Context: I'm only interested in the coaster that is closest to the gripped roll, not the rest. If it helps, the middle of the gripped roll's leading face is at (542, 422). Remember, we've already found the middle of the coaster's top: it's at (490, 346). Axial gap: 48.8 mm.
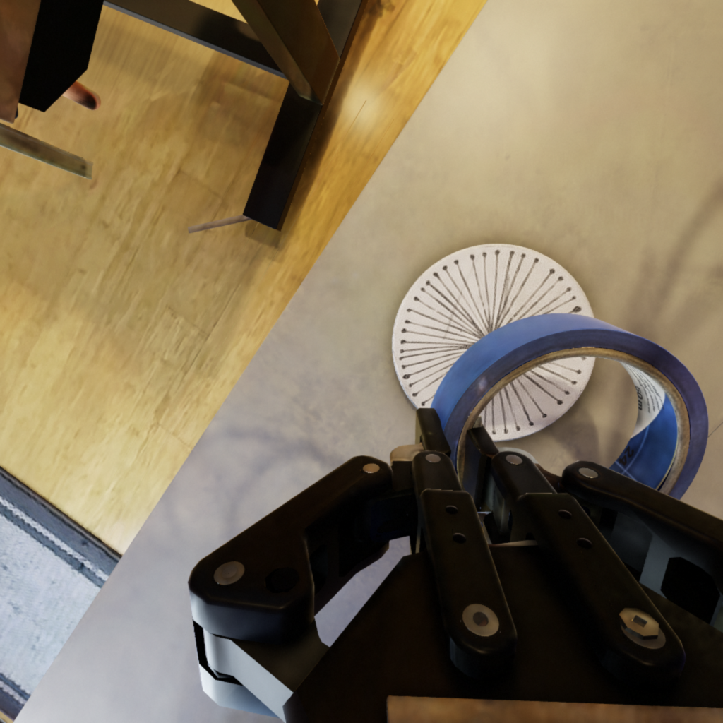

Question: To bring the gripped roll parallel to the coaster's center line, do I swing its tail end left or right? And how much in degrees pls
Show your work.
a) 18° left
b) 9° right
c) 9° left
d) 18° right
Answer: Leading end at (542, 422)
20 mm back along its center line: (564, 447)
If it were straight, that would be at (556, 438)
The difference has a component of 8.9 px right
At about 2.9 px/mm, that's 8.9 / 2.9 = 3.1 mm
Its tail end leans asin(3.1 / 20) = 9° that way, so its leading end points left
So: c
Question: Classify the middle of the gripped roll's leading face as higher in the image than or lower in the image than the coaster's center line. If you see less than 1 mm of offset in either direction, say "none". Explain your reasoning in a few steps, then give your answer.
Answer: Leading end at (542, 422), coaster at (490, 346)
Gap along the axis ≈ 48.8 mm
Pushed straight on, it lands at (519, 396)
Its miss has a component of 49.9 px down in the image
Scale that way ≈ 1.89 px/mm
Offset = 49.9 / 1.89 = 26.4 mm
So: Lower
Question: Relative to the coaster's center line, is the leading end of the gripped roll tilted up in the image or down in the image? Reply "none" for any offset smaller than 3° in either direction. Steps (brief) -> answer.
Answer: Leading end at (542, 422)
20 mm back along its center line: (564, 447)
If it were straight, that would be at (556, 438)
The difference has a component of 10.0 px down in the image
At about 2.63 px/mm, that's 10.0 / 2.63 = 3.8 mm
Its tail end leans asin(3.8 / 20) = 11° that way, so its leading end points up in the image
So: Up
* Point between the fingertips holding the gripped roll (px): (443, 430)
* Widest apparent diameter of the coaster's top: 207 px
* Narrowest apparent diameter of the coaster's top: 197 px
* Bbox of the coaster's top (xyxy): [391, 243, 597, 441]
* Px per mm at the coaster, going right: 2.0
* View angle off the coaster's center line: 10°
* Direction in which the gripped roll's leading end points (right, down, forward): [0.01, -0.33, 0.95]
